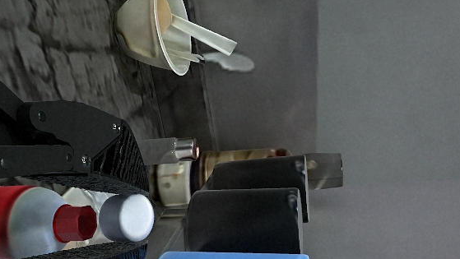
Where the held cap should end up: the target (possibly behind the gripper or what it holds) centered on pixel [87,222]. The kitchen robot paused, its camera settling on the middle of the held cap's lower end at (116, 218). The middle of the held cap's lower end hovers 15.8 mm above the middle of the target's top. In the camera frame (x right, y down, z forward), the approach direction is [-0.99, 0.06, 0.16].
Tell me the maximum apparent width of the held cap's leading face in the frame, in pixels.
47 px
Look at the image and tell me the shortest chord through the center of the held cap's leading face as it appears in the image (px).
36 px
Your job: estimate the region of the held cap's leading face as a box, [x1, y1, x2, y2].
[97, 194, 133, 241]
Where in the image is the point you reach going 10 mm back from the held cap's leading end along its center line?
(131, 217)
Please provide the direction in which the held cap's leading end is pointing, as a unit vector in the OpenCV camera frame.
[-0.90, 0.07, 0.43]
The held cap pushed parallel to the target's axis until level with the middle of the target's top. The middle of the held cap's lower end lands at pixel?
(87, 219)
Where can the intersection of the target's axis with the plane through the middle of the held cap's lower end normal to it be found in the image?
(116, 221)
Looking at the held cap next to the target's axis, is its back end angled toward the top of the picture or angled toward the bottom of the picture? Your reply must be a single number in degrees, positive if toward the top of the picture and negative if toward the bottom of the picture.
-0.7
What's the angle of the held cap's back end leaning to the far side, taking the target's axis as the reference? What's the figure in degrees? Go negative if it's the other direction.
-16.7
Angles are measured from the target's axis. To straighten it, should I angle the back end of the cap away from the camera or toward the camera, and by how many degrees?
Away from the camera, 16.7 degrees
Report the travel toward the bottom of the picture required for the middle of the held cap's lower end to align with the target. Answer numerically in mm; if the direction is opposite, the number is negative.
2
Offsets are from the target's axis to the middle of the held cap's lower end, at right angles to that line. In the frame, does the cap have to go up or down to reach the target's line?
It has to go down in the frame.
